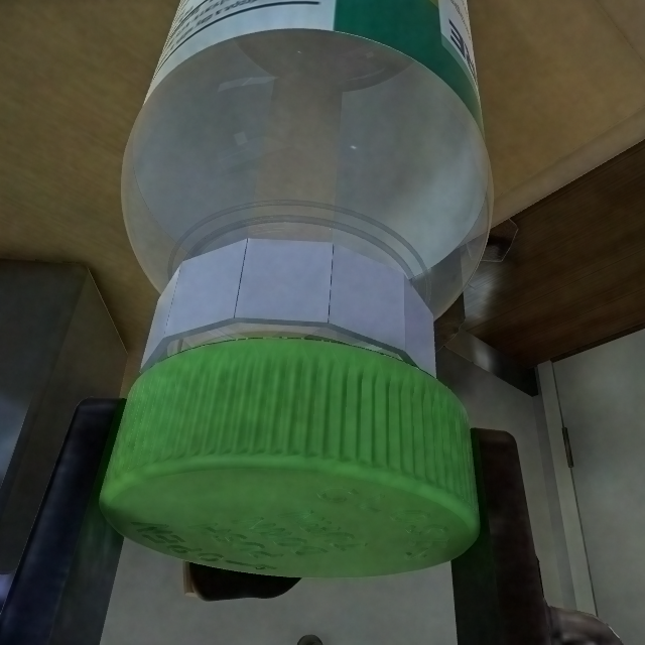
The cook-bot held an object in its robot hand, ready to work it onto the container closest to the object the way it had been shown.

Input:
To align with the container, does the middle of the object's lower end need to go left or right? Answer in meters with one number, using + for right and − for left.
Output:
-0.0023
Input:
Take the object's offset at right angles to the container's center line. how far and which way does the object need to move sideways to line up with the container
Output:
2.3 mm left
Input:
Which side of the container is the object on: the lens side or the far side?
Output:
the far side
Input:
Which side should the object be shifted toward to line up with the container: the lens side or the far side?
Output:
the lens side
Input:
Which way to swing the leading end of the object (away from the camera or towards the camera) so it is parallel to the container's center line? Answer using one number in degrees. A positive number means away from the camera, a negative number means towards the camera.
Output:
-2
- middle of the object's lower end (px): x=298, y=429
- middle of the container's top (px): x=288, y=397
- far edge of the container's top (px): x=284, y=450
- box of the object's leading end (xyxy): [128, 336, 468, 488]
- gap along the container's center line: 0.0057 m
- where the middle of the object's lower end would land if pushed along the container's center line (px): x=300, y=400
